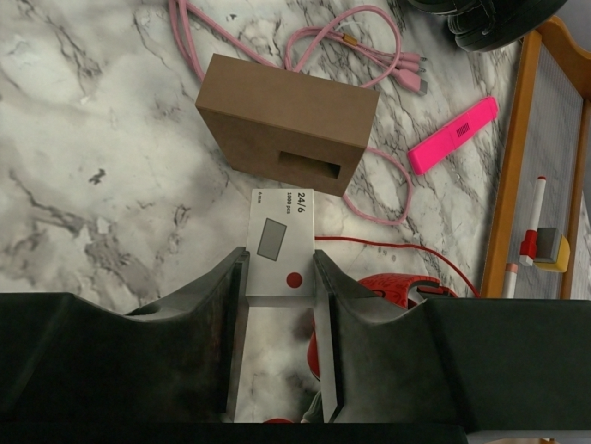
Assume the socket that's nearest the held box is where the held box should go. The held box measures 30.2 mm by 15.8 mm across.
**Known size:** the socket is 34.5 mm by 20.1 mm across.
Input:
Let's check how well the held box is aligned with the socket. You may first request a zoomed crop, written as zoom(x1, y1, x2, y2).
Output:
zoom(210, 120, 440, 350)
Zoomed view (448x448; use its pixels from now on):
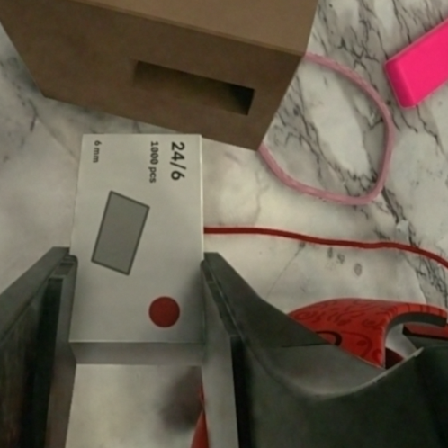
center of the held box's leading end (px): [142, 151]
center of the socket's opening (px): [189, 87]
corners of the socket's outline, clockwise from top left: [124, 56], [256, 89], [247, 115], [129, 86]
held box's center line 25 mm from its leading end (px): [139, 234]
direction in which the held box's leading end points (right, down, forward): [0.01, -0.85, 0.53]
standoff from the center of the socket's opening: 19.9 mm
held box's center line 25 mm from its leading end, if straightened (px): [116, 242]
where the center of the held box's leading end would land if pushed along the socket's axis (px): [162, 83]
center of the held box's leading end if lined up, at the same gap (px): [169, 157]
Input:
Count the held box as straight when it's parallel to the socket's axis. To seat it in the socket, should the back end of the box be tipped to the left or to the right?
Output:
left
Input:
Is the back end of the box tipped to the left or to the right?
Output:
right
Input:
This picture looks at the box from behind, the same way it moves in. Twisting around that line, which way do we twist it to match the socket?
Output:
Clockwise.
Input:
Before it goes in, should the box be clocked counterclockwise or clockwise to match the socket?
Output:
clockwise
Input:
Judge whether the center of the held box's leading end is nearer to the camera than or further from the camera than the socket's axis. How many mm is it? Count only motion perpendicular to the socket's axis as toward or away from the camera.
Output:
2.0 mm further
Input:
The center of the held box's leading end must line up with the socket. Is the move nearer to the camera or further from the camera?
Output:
nearer
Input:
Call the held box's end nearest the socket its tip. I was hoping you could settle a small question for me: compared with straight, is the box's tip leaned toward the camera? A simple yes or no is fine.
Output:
No
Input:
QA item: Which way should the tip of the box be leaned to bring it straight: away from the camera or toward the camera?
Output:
The tip should be leaned 23° toward the camera.
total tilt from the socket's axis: 25 deg
